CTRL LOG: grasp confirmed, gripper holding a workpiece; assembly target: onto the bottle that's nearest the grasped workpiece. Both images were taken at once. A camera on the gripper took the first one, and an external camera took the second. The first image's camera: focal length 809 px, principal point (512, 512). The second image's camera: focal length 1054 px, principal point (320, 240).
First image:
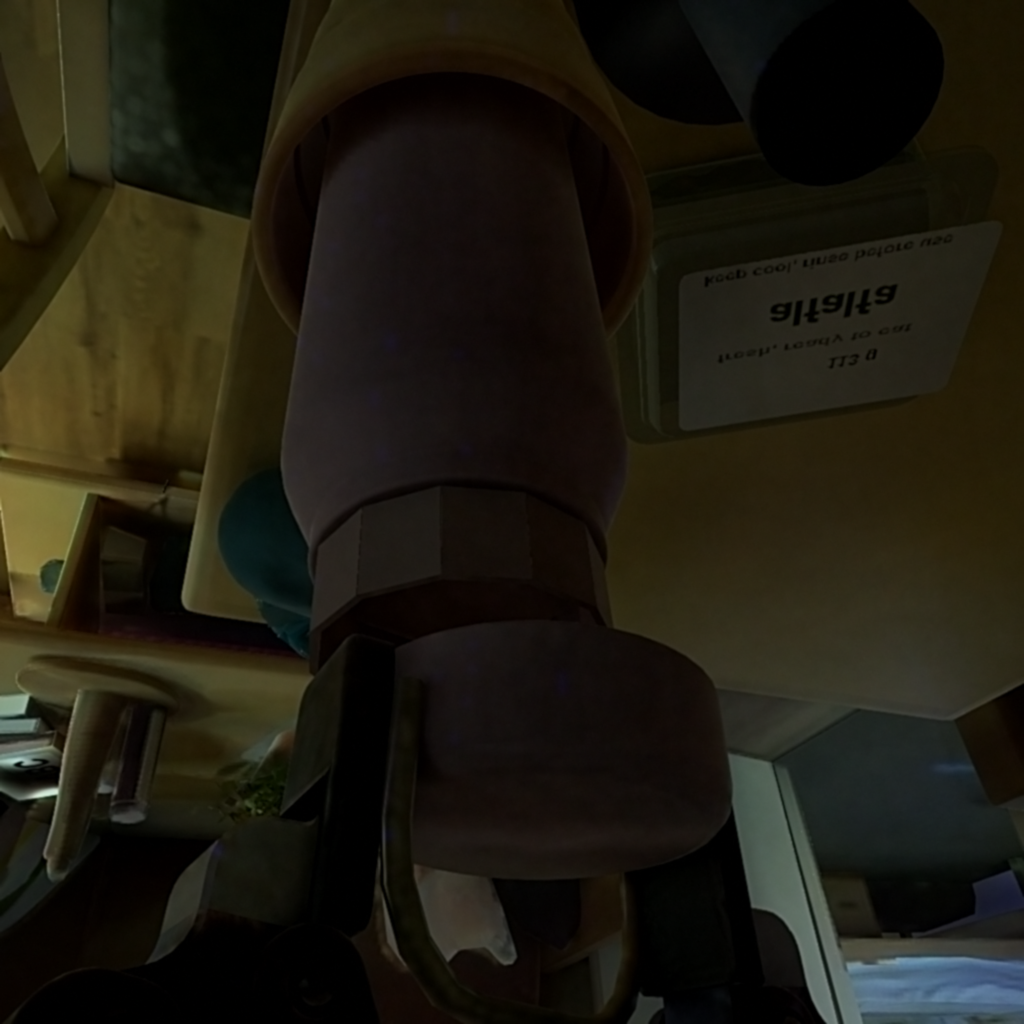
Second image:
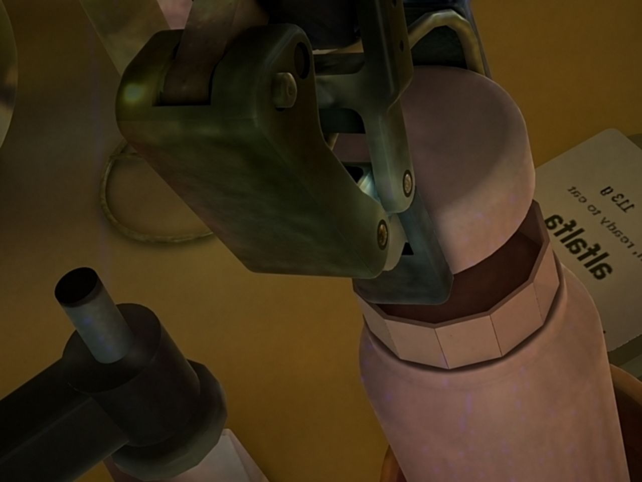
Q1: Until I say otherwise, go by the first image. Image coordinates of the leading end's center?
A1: (533, 710)

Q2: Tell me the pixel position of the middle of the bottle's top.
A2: (462, 659)

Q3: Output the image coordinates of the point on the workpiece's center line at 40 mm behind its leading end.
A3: (535, 989)

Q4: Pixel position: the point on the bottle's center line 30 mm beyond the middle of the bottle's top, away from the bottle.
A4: (466, 838)

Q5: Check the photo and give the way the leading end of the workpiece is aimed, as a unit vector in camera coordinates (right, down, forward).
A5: [0.01, -0.78, 0.62]

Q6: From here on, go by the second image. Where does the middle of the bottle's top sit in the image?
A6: (446, 246)

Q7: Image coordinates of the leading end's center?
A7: (420, 192)

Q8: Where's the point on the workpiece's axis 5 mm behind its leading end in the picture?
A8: (416, 179)

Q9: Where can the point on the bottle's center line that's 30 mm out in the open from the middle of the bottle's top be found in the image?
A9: (419, 164)

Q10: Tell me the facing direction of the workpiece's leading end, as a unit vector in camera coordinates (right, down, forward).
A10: [0.28, 0.61, 0.74]

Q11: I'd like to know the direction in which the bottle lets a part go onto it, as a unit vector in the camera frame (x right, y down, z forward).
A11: [0.29, 0.66, 0.69]

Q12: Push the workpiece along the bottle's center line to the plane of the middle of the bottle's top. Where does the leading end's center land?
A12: (429, 219)

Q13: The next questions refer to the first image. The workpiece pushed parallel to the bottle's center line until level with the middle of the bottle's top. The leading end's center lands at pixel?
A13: (529, 653)

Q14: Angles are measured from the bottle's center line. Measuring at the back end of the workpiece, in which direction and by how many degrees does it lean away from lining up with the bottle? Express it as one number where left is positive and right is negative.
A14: +4°

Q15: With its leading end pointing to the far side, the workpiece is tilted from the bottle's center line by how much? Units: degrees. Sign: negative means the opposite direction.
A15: 0

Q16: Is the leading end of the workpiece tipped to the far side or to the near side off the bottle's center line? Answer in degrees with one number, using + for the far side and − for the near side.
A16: 0

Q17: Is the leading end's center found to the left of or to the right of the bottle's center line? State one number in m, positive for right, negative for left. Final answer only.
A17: 0.0116

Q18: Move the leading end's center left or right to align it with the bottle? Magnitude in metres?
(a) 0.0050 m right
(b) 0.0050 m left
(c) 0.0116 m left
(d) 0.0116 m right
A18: c

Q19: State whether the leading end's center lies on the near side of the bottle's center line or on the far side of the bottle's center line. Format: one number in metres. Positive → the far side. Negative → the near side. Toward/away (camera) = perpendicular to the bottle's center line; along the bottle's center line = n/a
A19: -0.0005

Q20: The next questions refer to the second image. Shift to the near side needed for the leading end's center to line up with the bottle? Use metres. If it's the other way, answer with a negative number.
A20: 0.0115
